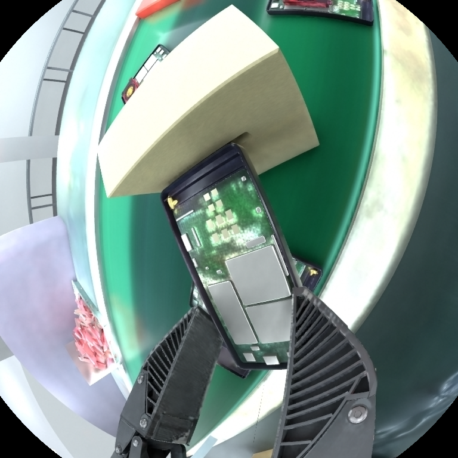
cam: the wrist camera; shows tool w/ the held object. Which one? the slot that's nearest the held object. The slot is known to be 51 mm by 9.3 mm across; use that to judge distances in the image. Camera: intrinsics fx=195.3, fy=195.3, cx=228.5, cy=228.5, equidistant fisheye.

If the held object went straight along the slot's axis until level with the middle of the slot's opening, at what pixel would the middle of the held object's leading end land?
(193, 163)
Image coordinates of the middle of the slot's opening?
(207, 161)
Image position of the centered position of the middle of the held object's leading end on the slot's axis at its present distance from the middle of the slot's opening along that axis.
(209, 166)
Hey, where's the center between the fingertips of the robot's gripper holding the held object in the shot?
(254, 306)
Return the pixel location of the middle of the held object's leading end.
(195, 169)
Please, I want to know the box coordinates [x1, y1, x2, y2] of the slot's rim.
[169, 131, 254, 184]
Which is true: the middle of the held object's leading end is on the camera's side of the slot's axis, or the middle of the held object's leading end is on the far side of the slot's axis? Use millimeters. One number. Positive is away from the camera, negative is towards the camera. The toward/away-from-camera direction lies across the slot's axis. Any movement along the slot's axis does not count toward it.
-4.2
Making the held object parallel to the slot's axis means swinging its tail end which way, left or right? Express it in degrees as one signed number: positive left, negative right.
1
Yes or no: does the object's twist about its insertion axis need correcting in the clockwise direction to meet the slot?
No
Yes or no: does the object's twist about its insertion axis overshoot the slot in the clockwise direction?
Yes
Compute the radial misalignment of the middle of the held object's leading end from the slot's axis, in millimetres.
8.0
